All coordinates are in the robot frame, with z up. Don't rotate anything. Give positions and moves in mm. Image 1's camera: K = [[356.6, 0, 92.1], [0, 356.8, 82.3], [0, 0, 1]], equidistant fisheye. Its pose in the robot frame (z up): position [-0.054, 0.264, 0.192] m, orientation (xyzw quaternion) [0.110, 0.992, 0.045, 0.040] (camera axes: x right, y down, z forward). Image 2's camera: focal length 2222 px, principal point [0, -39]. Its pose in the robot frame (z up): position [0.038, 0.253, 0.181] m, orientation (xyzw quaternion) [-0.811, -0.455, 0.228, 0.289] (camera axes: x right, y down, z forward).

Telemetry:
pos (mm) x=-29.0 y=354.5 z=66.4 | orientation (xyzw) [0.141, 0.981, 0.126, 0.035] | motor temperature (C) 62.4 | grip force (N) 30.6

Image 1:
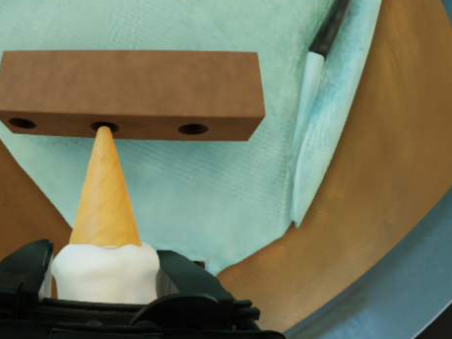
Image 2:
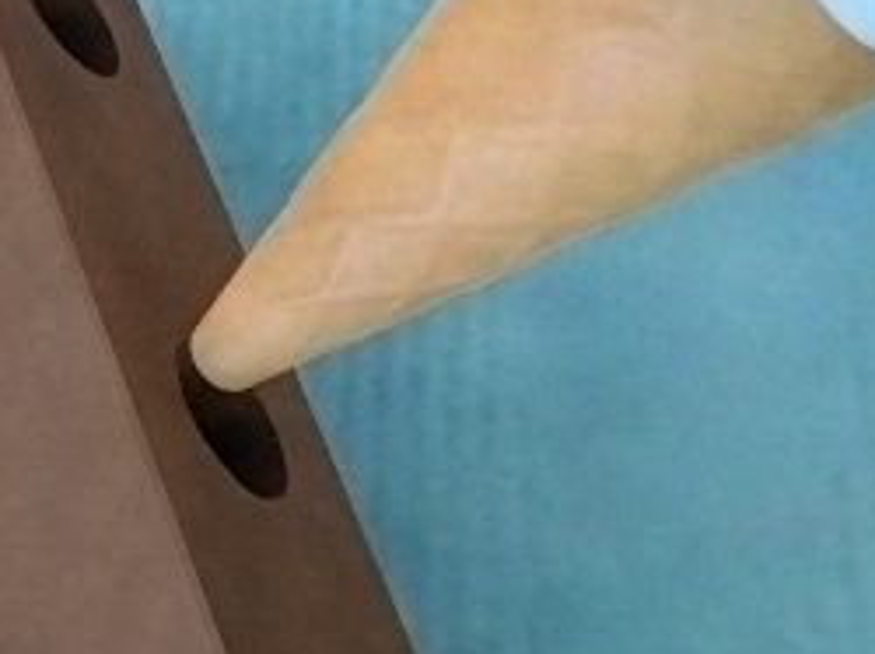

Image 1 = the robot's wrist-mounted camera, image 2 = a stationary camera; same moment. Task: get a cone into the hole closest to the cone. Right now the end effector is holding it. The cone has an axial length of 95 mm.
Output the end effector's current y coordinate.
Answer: 354.5 mm

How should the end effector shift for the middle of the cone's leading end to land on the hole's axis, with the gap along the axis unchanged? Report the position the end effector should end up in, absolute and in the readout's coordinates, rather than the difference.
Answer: x=-27.9 y=358.5 z=60.0

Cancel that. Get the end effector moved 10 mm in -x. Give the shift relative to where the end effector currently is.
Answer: x=-10.0 y=0.0 z=0.0
